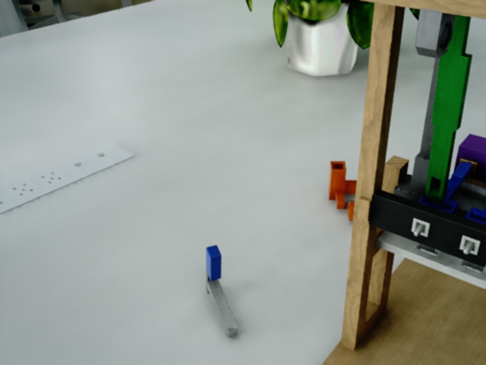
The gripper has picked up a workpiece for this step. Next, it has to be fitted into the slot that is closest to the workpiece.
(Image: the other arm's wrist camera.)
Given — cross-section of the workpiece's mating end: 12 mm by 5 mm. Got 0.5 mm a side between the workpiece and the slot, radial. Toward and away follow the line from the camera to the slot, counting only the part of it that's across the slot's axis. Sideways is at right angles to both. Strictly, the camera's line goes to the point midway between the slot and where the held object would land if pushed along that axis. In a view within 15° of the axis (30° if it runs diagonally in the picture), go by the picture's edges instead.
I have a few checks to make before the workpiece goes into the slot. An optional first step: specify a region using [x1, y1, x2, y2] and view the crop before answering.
[380, 140, 480, 240]
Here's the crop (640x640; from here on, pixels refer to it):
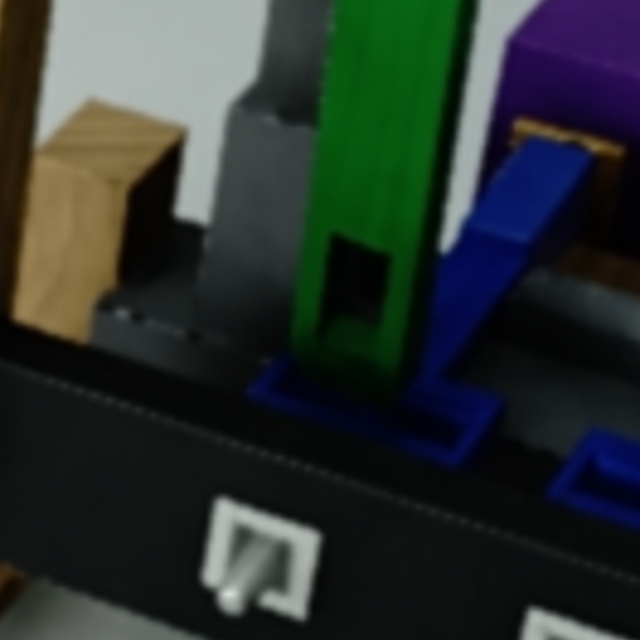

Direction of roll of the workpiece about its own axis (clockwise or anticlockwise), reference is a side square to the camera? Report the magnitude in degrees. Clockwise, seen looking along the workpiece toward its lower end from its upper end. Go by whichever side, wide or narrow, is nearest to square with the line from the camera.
24 degrees clockwise

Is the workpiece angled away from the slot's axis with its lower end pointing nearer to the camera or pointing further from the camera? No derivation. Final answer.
further

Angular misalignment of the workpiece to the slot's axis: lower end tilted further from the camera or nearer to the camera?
further

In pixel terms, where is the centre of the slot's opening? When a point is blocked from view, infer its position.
[372, 401]

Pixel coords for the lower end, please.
[349, 392]

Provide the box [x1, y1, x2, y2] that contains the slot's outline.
[274, 357, 472, 446]

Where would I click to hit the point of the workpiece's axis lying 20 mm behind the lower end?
[373, 232]

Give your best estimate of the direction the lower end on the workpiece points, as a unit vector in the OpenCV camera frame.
[0.09, 0.80, 0.59]

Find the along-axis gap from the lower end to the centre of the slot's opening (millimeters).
0.9

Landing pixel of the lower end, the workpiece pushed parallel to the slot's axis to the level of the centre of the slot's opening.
[348, 399]
